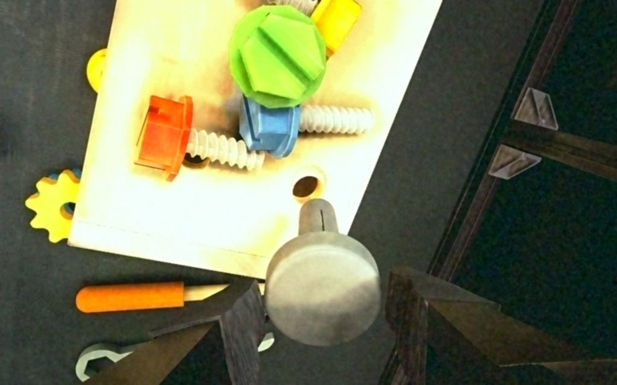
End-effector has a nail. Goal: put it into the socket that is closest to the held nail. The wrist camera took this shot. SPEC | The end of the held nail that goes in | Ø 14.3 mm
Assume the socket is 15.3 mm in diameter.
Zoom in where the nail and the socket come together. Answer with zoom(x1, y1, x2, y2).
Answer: zoom(210, 120, 410, 320)
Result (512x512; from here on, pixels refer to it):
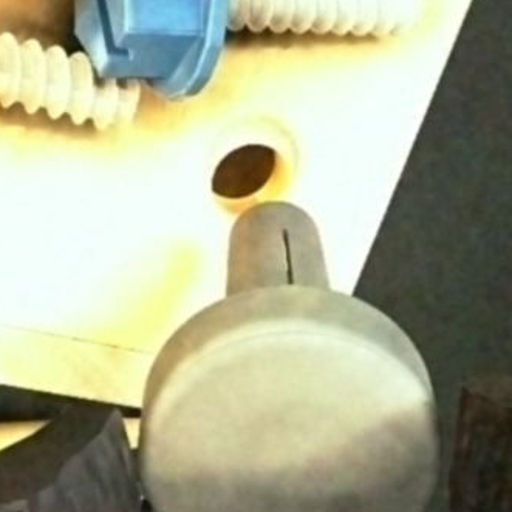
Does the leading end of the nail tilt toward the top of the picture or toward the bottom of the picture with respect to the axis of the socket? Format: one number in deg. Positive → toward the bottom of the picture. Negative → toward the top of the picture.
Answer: -1
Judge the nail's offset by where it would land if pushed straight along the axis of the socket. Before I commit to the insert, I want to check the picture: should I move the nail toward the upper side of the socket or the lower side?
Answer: Move it toward the lower side in the picture.
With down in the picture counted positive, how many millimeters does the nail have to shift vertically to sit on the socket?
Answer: 4.7 mm
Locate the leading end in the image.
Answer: (274, 241)
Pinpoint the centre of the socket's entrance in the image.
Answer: (251, 182)
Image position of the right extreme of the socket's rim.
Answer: (291, 179)
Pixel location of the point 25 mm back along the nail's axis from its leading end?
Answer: (280, 322)
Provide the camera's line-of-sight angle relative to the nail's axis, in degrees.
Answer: 25°
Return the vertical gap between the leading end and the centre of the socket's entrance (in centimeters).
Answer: 3.69 cm
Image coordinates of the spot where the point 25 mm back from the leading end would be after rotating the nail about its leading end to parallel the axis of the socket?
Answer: (323, 317)
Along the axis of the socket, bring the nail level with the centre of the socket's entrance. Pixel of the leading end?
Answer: (222, 162)
